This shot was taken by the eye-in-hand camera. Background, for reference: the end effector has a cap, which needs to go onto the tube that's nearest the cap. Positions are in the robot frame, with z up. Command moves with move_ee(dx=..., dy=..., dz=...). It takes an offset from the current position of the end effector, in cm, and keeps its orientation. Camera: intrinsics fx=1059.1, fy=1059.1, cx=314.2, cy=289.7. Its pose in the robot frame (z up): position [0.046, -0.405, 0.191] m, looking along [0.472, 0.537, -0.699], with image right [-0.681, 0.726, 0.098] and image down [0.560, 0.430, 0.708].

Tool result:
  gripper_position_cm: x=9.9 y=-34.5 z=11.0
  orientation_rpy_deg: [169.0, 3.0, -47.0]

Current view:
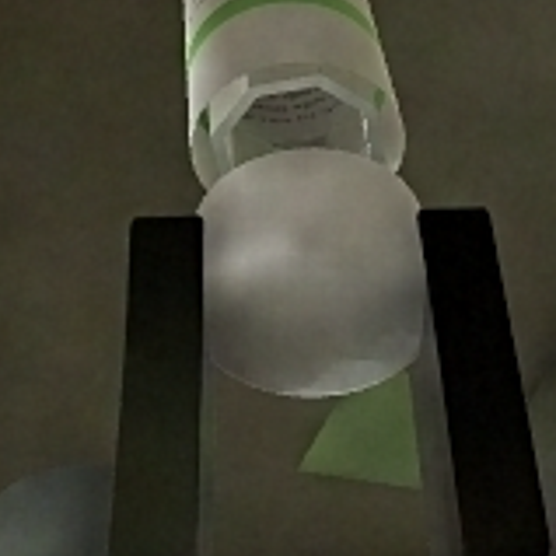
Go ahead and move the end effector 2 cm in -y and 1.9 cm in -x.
move_ee(dx=-1.9, dy=-2.0, dz=0.0)

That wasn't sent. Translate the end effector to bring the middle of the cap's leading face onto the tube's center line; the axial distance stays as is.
move_ee(dx=-0.3, dy=-0.3, dz=0.0)
